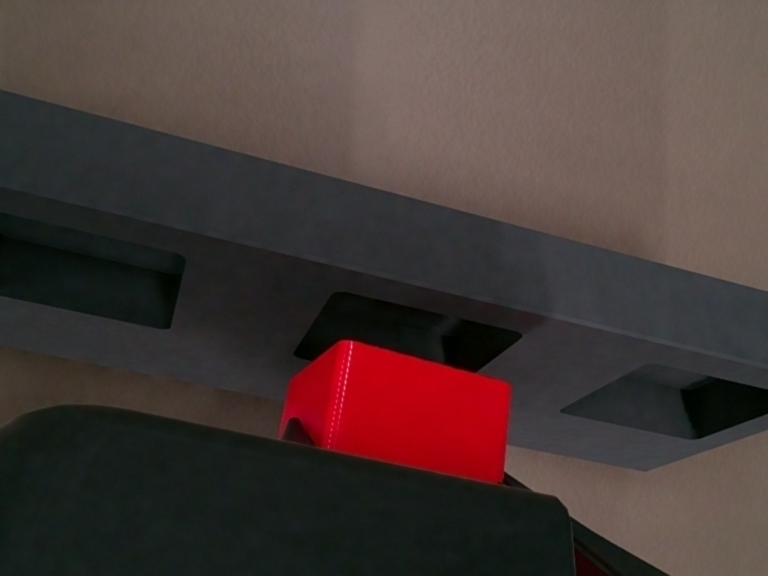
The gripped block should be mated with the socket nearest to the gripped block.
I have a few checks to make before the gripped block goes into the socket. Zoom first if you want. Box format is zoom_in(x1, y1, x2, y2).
zoom_in(190, 130, 570, 510)
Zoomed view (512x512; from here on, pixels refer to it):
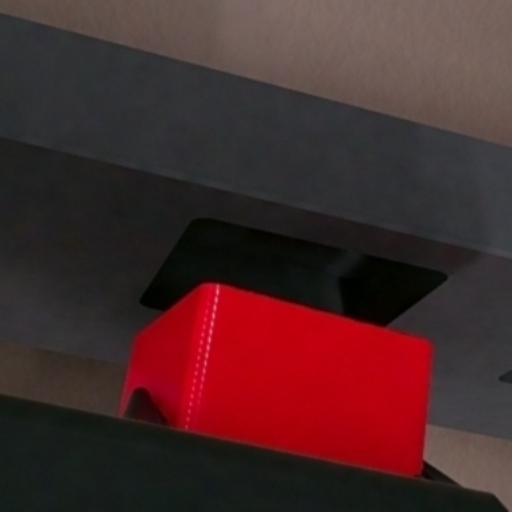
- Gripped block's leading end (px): (276, 339)
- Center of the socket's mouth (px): (283, 291)
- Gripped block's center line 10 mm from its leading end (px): (265, 416)
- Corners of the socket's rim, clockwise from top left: (195, 214), (454, 274), (353, 350), (136, 305)
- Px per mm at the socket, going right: 7.7
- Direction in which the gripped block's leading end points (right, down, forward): [0.14, -0.91, 0.39]
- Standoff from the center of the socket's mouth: 0.0068 m
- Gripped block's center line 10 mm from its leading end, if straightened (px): (268, 415)
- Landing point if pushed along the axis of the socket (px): (281, 290)
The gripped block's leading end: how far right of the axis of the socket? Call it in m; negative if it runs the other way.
-0.0004
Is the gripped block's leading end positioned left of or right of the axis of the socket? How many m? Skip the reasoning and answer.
0.0004 m left
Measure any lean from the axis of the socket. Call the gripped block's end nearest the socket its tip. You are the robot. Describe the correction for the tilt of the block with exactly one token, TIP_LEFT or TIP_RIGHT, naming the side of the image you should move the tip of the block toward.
TIP_LEFT
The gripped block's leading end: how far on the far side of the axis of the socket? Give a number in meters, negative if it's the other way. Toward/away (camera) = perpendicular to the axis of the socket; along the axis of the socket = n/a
0.0000
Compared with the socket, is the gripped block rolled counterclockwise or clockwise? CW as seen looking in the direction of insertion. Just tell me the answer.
Clockwise
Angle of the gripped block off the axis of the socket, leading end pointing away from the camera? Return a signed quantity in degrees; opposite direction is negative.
-3
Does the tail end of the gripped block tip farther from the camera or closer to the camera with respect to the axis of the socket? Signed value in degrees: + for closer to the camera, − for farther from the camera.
-3
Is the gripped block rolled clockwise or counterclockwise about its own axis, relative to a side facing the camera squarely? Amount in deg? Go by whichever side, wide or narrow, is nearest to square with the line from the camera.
21° clockwise
